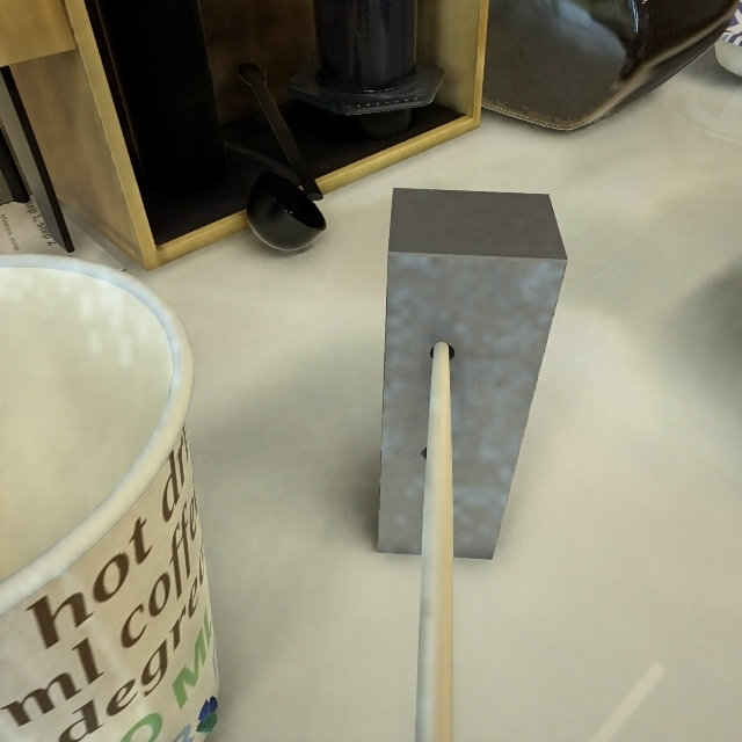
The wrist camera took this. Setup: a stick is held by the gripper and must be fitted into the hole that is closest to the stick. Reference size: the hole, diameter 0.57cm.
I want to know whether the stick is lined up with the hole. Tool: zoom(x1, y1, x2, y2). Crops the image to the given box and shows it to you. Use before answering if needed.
zoom(380, 300, 500, 420)
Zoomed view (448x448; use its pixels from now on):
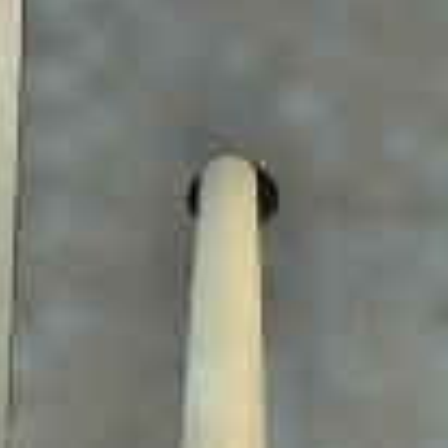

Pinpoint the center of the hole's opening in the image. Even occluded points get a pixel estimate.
(233, 198)

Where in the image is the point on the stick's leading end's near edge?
(227, 152)

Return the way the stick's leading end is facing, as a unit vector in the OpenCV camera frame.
[0.09, -0.66, 0.75]

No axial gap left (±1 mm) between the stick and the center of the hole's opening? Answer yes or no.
Yes

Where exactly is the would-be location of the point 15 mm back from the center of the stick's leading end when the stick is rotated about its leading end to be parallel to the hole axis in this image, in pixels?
(232, 347)

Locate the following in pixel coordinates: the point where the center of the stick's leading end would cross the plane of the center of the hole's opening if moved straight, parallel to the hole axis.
(228, 172)

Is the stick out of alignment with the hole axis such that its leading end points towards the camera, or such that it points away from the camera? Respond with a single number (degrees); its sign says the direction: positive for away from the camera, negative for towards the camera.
0.9

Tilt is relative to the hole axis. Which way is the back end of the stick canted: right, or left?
It's canted left.

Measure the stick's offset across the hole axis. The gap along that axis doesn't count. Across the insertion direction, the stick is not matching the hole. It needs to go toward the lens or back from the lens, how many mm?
Back from the lens, 2.1 mm.
